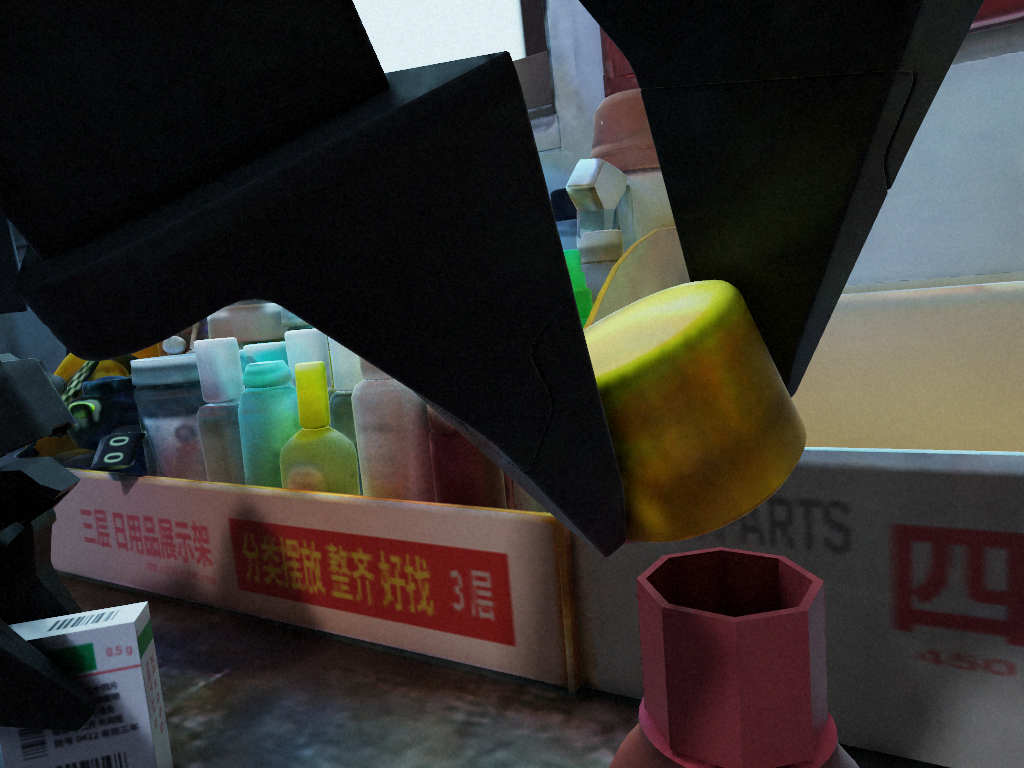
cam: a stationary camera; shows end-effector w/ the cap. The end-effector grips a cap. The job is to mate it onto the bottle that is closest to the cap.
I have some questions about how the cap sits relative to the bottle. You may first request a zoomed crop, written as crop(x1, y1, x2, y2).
crop(450, 308, 910, 768)
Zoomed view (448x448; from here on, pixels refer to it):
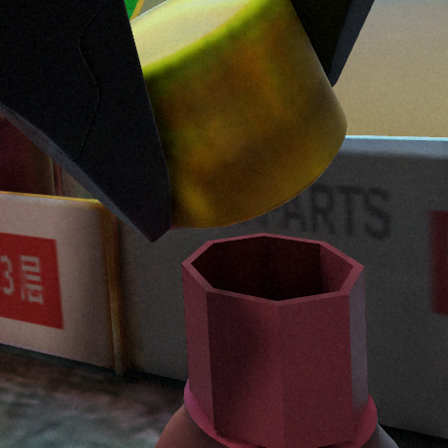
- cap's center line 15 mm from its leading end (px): (201, 87)
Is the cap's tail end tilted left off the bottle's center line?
yes
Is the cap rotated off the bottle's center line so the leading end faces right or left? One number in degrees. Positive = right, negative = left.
22
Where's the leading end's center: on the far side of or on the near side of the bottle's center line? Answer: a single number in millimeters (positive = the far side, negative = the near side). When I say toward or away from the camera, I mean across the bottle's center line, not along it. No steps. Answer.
-2.9
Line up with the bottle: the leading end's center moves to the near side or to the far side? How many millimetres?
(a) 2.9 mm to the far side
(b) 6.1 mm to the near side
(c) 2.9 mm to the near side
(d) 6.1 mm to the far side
a
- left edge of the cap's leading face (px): (151, 197)
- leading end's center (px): (243, 165)
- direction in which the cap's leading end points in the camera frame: [0.50, 0.83, 0.24]
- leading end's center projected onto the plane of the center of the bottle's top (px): (248, 271)
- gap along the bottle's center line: 17.7 mm
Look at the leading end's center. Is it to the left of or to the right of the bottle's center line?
left
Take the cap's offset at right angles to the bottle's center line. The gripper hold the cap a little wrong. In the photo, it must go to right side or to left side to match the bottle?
Right side
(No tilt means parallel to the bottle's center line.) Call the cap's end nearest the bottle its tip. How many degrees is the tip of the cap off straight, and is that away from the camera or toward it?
16°, away from the camera
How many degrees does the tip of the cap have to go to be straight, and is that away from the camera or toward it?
16°, toward the camera
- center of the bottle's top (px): (269, 264)
